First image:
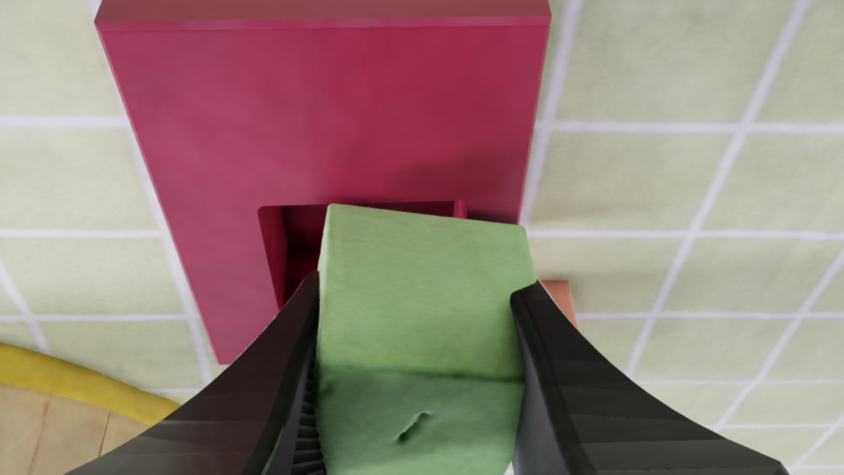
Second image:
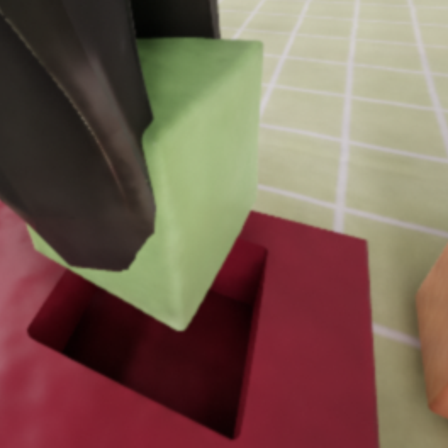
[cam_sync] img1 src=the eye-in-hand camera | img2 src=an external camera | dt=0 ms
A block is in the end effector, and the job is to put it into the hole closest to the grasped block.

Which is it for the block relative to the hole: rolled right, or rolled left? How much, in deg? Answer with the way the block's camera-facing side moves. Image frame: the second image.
10.9 degrees left

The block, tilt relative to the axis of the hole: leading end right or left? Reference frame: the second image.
Right

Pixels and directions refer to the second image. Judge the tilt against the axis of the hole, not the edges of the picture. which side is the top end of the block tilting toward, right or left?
left

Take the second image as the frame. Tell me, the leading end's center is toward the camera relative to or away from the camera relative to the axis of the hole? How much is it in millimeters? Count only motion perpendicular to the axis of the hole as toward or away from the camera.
10.0 mm away

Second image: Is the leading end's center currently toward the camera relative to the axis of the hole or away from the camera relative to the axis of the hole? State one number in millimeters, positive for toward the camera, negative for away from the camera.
-10.0

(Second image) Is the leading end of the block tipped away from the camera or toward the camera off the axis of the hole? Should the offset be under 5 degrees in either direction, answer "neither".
neither

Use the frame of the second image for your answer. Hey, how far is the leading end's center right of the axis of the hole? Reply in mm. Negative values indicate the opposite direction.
-2.0

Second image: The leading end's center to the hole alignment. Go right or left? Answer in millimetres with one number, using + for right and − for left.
2.0
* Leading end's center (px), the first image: (411, 279)
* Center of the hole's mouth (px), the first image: (366, 267)
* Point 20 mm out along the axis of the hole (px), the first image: (365, 353)
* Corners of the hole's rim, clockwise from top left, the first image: (255, 204), (468, 200), (458, 318), (281, 323)
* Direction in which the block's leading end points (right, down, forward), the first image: [-0.02, -0.70, 0.71]
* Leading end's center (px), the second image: (147, 222)
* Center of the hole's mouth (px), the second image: (157, 287)
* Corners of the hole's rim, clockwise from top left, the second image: (112, 200), (274, 247), (238, 443), (21, 334)
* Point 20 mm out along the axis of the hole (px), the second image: (158, 213)
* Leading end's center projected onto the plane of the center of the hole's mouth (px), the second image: (147, 247)
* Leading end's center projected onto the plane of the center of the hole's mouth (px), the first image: (410, 249)
